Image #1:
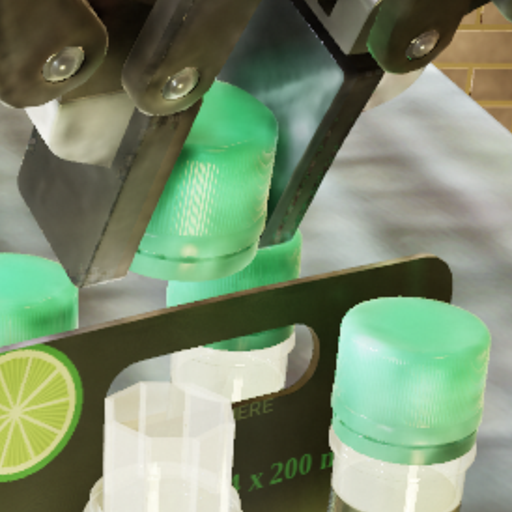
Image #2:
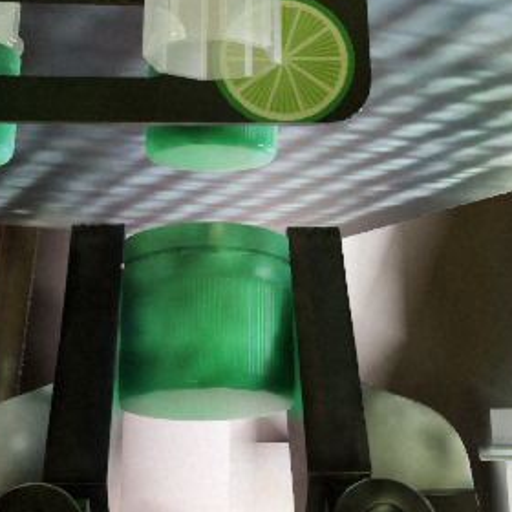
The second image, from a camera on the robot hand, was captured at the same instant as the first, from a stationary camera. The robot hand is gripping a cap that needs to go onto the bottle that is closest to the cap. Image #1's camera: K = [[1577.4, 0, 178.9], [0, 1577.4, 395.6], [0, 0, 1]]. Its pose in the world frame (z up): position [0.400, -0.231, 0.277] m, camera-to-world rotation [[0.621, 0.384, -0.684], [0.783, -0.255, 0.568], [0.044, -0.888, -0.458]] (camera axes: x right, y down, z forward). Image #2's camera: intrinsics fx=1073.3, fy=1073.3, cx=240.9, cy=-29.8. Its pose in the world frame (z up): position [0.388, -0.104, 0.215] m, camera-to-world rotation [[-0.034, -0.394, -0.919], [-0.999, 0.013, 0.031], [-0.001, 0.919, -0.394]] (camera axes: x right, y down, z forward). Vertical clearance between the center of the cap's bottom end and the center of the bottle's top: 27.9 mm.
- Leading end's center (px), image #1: [171, 237]
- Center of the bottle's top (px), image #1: [169, 410]
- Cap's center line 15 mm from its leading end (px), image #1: [184, 145]
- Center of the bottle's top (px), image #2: [212, 59]
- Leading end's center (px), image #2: [206, 251]
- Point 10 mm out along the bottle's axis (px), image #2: [212, 124]
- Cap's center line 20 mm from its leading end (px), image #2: [206, 400]
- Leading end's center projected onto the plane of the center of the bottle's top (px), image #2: [209, 63]
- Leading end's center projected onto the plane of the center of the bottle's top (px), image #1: [164, 404]
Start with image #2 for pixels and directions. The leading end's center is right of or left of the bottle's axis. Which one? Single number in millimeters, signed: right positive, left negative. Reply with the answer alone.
-1
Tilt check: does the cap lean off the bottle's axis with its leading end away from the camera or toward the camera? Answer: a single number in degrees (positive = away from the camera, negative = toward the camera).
9
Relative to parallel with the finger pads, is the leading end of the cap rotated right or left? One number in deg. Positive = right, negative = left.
0
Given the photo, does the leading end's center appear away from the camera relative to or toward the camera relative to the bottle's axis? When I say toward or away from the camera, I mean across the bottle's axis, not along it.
Away
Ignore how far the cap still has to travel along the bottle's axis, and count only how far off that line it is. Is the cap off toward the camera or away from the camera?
away from the camera
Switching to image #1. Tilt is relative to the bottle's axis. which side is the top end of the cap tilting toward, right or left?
right
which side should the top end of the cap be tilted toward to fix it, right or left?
left
